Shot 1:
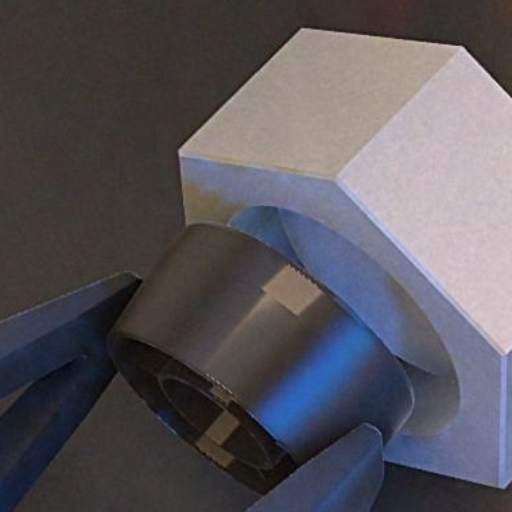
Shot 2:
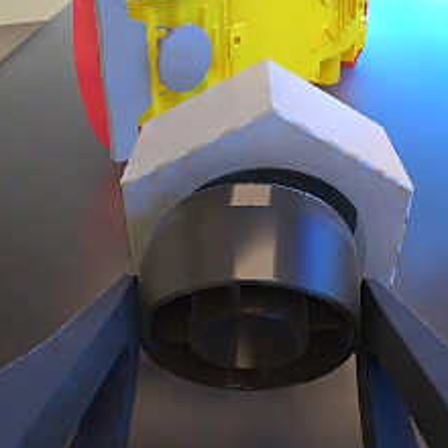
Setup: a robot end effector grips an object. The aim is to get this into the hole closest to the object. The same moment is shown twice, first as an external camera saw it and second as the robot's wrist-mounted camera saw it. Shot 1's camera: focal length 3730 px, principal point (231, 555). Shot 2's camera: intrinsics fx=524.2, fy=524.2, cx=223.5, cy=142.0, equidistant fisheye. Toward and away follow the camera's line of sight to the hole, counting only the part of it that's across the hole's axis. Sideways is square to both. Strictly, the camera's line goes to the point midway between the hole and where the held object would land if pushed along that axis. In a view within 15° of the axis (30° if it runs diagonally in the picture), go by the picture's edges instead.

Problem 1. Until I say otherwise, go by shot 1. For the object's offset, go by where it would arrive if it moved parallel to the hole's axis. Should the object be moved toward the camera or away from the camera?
away from the camera
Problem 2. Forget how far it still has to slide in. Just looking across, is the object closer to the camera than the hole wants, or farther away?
closer
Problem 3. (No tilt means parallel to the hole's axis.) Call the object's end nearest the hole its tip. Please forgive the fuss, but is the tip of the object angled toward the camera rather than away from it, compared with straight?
Yes
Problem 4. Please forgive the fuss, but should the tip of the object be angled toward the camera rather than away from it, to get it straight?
No
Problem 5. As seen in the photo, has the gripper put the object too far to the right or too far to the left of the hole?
It has put it too far to the left.
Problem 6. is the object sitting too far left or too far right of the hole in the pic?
too far left
